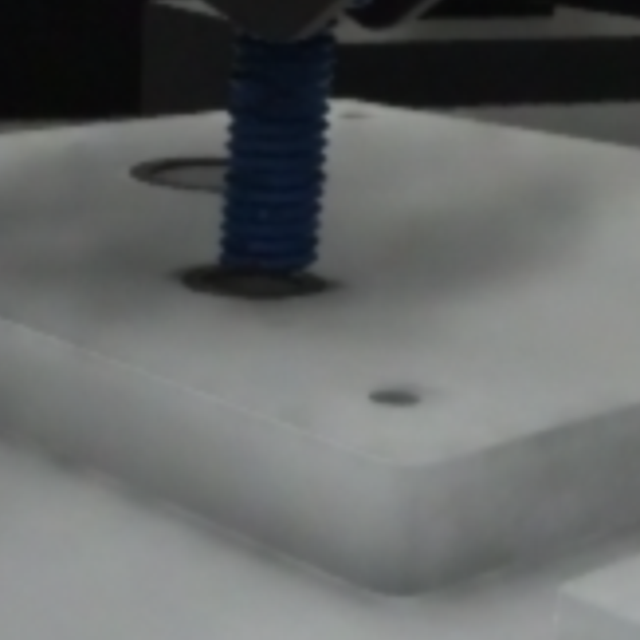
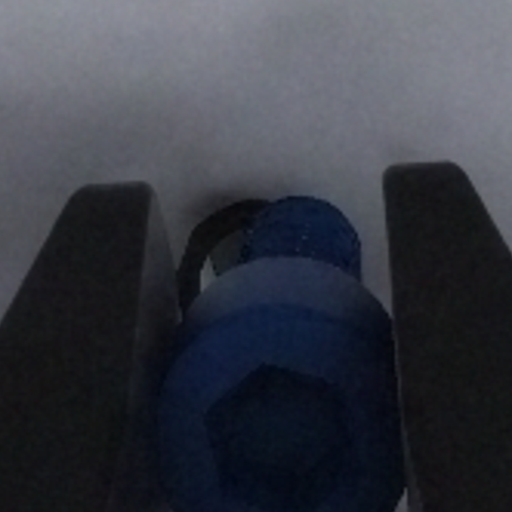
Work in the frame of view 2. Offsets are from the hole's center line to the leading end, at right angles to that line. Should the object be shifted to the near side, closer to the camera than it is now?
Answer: No
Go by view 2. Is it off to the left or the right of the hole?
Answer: right
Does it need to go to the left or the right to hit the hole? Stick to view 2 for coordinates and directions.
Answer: left
